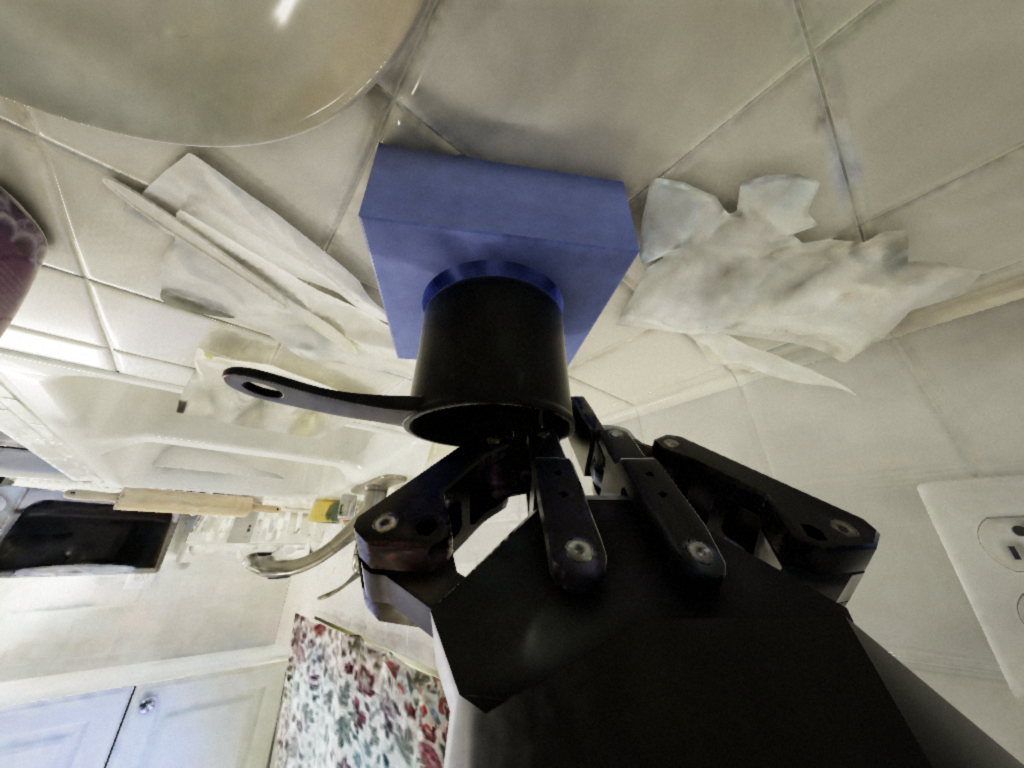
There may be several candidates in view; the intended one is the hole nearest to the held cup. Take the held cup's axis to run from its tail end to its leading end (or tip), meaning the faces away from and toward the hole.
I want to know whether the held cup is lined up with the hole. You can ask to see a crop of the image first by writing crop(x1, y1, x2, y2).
crop(360, 180, 680, 500)
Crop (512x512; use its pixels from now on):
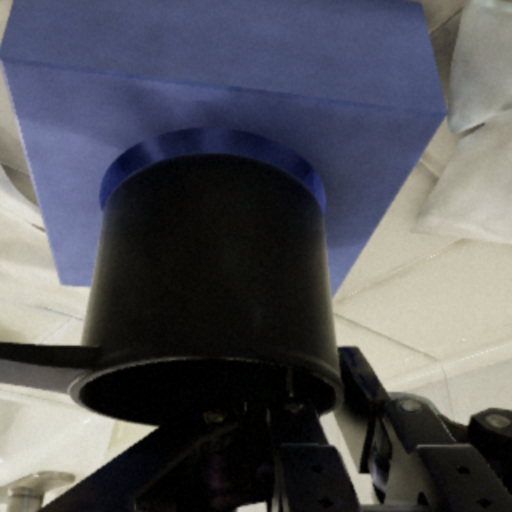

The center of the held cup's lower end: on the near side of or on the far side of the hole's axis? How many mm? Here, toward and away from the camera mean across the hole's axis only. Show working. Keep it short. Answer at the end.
Leading end at (214, 219), hole at (213, 213)
Gap along the axis ≈ 3.2 mm
Pushed straight in, it lands at (214, 211)
Its miss has a component of 1.5 px to the near side
Scale that way ≈ 1.9 px/mm
Offset = 1.5 / 1.9 = 0.8 mm
So: near side, 0.8 mm

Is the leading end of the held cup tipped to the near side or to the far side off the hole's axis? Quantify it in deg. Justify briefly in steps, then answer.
If it were straight, the held cup would be seen about 53° from end-on
It's seen about 55° from end-on
Its tail end leans 55 - 53 = 2° to the far side, so its leading end points to the near side
So: near side, 2°
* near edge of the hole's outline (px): (215, 127)
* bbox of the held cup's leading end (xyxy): [109, 148, 317, 269]
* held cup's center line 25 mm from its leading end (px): (213, 287)
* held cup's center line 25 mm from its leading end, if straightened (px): (212, 285)
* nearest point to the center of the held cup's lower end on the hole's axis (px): (213, 220)
